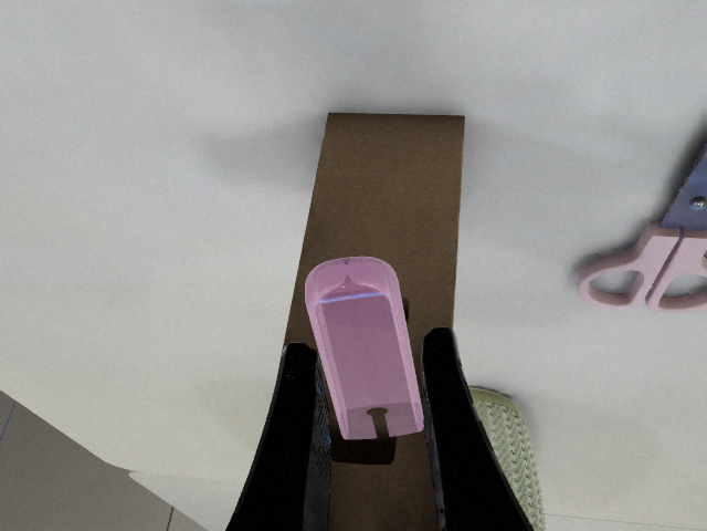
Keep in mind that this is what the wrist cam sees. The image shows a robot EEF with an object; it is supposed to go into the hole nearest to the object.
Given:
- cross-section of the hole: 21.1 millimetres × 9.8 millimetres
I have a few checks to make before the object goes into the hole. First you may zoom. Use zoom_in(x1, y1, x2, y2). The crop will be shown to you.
zoom_in(240, 240, 480, 480)
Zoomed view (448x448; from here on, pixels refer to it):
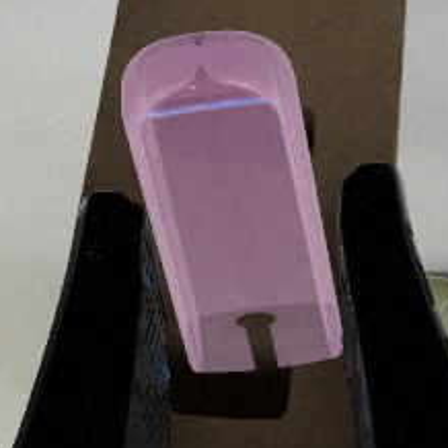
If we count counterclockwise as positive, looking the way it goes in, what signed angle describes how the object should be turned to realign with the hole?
-11.6°
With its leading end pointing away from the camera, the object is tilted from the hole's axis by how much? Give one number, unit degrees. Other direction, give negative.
1.3
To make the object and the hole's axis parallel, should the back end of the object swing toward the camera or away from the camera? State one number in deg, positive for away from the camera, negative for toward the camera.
1.3
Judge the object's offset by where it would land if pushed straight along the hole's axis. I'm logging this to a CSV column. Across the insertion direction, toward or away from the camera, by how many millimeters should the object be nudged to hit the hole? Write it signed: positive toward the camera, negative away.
2
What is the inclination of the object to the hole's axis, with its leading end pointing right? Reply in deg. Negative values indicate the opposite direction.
0.6
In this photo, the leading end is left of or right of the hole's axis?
Right
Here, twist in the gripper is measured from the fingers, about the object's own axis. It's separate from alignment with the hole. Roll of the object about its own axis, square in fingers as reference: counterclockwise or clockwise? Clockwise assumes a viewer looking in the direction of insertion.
Counterclockwise
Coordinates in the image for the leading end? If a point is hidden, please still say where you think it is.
[264, 337]
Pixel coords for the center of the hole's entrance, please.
[204, 376]
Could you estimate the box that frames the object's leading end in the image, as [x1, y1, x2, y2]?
[186, 303, 342, 372]
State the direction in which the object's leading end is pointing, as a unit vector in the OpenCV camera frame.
[0.10, 0.50, 0.86]
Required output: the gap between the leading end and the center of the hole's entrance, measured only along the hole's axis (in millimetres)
3 mm
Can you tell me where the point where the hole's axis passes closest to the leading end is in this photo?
[202, 368]
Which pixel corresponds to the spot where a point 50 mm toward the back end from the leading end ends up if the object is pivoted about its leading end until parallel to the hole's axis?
[227, 148]
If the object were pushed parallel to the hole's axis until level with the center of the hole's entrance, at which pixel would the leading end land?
[265, 345]
